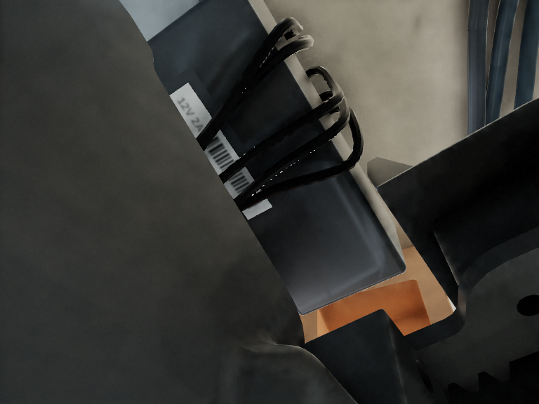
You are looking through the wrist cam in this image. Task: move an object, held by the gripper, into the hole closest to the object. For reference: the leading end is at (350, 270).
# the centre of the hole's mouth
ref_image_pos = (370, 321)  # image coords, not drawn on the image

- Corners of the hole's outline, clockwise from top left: (317, 302), (416, 278), (438, 345), (318, 370)
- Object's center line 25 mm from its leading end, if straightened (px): (326, 209)
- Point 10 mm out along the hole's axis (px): (362, 301)
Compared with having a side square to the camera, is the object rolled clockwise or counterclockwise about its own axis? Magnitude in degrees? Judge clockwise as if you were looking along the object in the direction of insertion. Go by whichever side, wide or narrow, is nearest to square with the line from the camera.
15° clockwise
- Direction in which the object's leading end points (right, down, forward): [0.54, 0.79, 0.29]
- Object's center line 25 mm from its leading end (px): (312, 211)
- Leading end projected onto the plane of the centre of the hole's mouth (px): (370, 321)
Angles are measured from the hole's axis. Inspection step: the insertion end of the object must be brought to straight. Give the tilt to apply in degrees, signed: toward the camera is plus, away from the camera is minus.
-7°
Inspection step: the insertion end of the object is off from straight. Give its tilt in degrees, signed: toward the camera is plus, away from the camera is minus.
7°
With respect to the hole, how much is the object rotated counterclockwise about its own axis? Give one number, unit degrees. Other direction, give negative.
0
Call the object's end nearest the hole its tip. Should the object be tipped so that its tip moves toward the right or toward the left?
Its tip should move toward the left.
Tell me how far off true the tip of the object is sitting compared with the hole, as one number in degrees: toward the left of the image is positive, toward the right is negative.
-10°
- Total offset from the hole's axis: 0.3 mm
